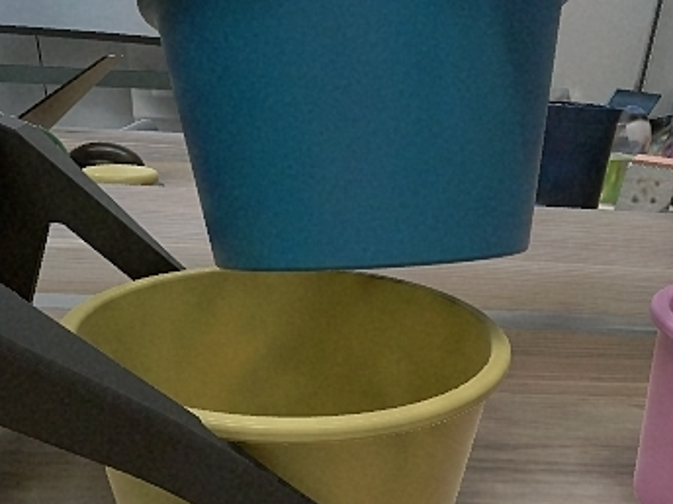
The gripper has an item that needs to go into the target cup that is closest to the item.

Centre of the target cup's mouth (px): [289, 323]
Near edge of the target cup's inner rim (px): [272, 416]
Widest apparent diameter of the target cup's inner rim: 417 px
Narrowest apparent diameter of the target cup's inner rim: 148 px
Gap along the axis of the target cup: 11 mm
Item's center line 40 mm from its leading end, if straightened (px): [384, 40]
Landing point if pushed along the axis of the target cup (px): [368, 305]
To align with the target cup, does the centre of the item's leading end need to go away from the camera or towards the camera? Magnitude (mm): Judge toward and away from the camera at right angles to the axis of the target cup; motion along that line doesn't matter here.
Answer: Towards, 14 mm
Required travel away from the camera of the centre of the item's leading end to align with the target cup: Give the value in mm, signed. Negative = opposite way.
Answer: -14
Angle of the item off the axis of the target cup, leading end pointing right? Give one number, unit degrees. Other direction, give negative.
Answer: 5.8
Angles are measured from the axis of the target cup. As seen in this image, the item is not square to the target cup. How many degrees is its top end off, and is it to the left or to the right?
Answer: 5.8 degrees, to the left
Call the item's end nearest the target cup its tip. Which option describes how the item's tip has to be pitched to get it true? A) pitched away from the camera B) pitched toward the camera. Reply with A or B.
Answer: A
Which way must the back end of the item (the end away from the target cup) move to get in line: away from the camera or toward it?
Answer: Toward it
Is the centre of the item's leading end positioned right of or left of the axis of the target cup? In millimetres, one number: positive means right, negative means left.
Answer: 17
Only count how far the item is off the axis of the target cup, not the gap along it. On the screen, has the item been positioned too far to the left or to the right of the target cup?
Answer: It has been positioned too far to the right.
